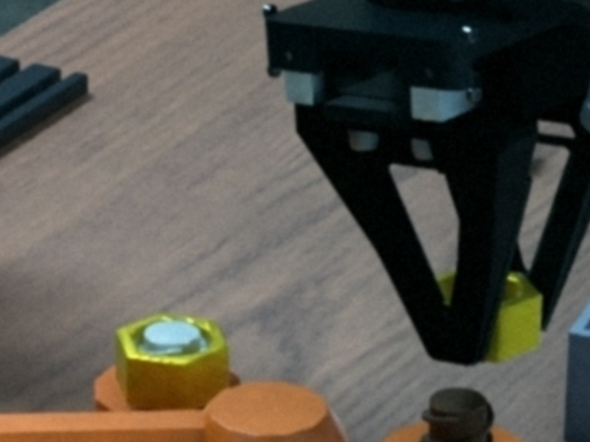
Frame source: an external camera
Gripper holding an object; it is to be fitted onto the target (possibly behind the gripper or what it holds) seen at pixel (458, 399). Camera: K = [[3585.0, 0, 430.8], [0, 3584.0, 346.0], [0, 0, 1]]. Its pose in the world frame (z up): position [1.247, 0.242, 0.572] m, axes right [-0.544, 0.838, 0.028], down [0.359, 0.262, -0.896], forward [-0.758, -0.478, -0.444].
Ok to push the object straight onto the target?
No. Tilt the object's upper end 5° closer to the camera, pivoting on its bottom. Move the object 5.1 mm left and 3.3 mm closer to the camera. Then guide it straight on.
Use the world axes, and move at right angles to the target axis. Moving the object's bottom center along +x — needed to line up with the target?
yes
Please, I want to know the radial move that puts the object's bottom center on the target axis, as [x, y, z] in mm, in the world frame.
[5.5, -2.6, 0.0]
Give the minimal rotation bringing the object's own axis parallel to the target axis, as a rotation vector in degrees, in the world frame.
[-3, 4, 0]
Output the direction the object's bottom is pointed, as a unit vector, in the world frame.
[0.06, 0.05, -1.00]
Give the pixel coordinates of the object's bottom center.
(479, 341)
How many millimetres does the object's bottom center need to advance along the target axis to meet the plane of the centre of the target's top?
16.5 mm
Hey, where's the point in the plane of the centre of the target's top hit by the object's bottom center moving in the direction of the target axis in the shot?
(477, 395)
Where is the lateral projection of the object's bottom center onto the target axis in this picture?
(460, 346)
